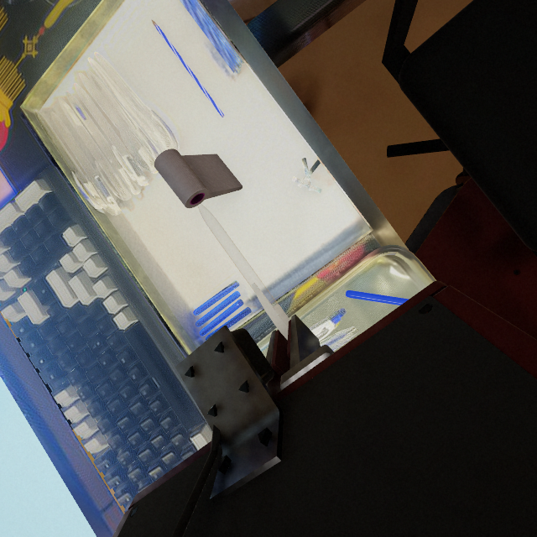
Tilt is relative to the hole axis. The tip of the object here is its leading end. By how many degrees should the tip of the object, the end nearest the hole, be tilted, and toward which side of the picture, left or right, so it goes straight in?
2.0° to the left

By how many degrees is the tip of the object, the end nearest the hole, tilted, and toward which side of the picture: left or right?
2.0° to the right

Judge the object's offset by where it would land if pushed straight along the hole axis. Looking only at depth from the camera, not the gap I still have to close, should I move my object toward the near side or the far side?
Toward the near side.

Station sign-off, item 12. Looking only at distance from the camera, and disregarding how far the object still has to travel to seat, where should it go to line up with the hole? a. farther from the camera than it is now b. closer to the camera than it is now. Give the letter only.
b

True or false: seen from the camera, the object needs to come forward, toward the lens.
True

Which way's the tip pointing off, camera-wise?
Away from the camera.

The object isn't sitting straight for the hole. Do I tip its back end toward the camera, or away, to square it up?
Away

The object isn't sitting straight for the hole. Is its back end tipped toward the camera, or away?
Toward
